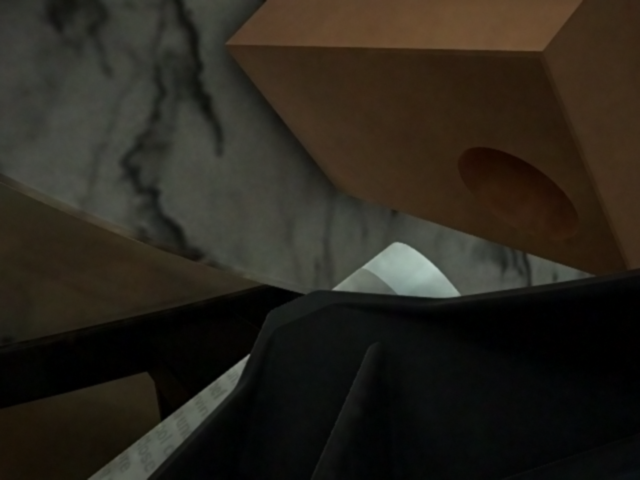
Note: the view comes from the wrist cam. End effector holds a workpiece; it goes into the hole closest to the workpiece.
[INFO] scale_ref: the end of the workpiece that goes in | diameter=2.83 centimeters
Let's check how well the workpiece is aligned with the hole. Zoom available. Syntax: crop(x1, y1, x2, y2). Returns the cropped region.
crop(290, 40, 640, 390)
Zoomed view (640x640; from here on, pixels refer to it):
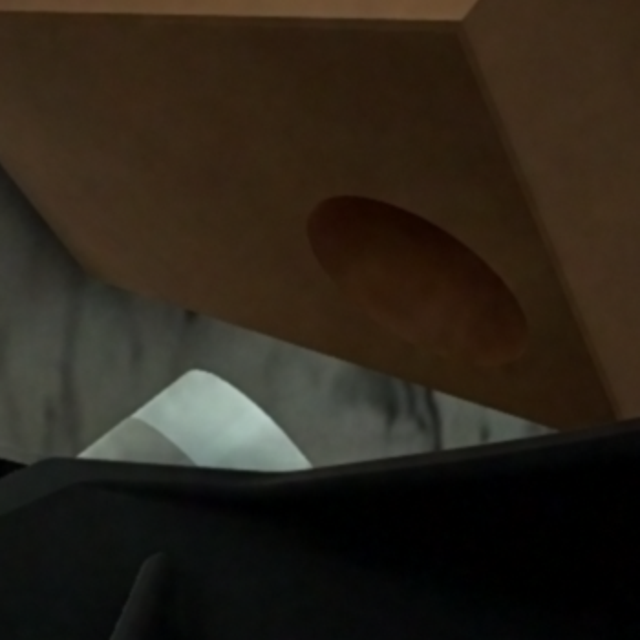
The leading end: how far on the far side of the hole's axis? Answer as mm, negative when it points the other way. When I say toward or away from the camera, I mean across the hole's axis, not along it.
-7.2
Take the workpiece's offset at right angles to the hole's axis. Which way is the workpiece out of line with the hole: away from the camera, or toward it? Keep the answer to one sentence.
It is out of line toward the camera.
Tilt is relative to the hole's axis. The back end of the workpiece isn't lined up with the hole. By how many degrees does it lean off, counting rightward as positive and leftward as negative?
-13°
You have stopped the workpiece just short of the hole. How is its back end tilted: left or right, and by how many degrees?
Left, 13°
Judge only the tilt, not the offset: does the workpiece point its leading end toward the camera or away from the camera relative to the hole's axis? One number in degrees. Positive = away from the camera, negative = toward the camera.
2
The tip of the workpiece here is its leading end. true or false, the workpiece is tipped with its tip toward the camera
false
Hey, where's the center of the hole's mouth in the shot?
[411, 283]
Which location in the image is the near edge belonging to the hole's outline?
[449, 233]
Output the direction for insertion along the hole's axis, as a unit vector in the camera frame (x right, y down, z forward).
[0.62, -0.75, 0.21]
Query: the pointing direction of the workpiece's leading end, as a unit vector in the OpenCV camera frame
[0.79, -0.59, 0.20]
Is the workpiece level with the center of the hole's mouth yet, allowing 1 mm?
No
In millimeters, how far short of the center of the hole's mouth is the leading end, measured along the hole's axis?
32.2 mm
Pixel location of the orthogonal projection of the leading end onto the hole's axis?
[259, 485]
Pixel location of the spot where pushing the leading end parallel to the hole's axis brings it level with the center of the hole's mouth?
[425, 259]
